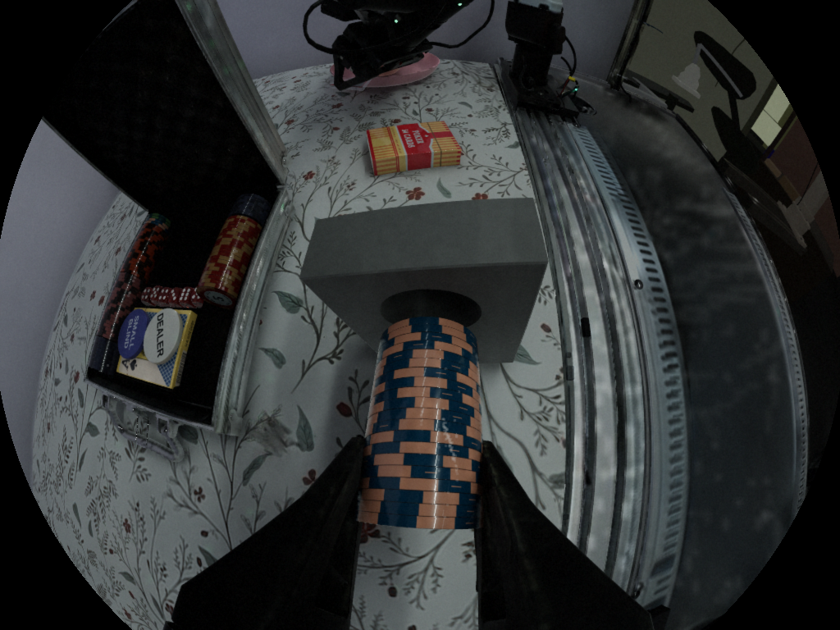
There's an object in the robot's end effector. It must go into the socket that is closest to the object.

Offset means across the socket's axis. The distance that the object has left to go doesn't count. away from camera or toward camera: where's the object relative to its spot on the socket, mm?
away from camera, 6 mm
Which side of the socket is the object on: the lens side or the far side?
the far side
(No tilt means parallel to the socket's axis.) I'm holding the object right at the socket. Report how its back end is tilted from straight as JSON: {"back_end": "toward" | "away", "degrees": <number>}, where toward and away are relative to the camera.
{"back_end": "toward", "degrees": 16.0}
